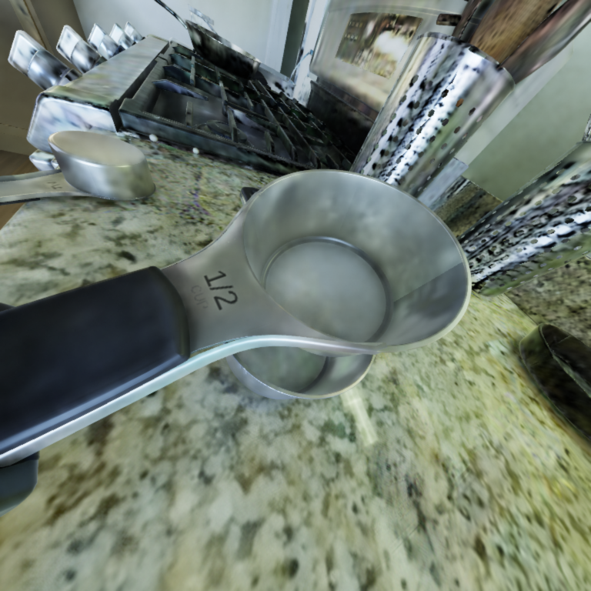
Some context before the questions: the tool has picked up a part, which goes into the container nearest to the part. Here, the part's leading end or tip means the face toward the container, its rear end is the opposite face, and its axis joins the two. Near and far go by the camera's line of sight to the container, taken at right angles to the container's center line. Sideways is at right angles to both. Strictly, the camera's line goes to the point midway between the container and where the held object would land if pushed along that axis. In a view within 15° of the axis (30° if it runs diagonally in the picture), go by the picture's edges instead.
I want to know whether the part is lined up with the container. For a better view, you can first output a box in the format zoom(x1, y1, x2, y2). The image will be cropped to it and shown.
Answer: zoom(120, 160, 400, 440)
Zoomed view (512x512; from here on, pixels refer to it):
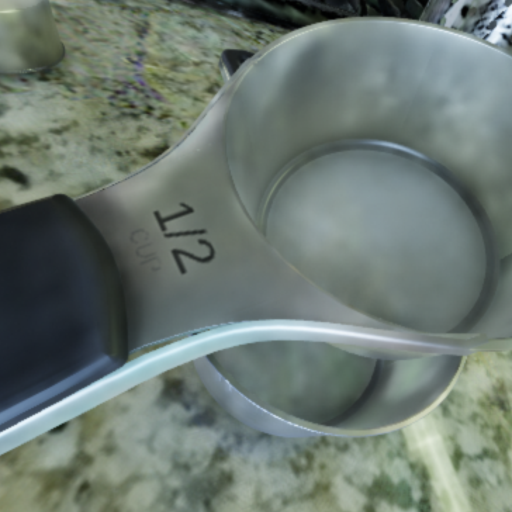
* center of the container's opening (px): [340, 261]
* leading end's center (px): [377, 234]
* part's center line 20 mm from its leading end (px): [403, 187]
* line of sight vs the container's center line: 41 deg
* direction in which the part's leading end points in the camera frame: [-0.11, 0.46, 0.88]
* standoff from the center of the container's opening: 12.2 mm
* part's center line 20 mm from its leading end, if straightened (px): [420, 180]
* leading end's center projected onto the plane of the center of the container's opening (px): [358, 258]

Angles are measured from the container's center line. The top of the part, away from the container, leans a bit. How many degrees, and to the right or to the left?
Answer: 6° to the left

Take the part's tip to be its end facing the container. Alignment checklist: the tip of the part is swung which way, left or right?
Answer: right

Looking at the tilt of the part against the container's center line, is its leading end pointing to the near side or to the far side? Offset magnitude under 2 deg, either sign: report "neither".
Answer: far side

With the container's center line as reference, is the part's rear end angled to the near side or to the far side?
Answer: near side

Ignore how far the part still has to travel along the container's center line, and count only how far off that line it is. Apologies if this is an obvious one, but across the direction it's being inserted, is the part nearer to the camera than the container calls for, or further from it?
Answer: further

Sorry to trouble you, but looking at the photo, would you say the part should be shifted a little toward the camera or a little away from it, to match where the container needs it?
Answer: toward

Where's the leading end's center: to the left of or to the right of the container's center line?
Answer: right
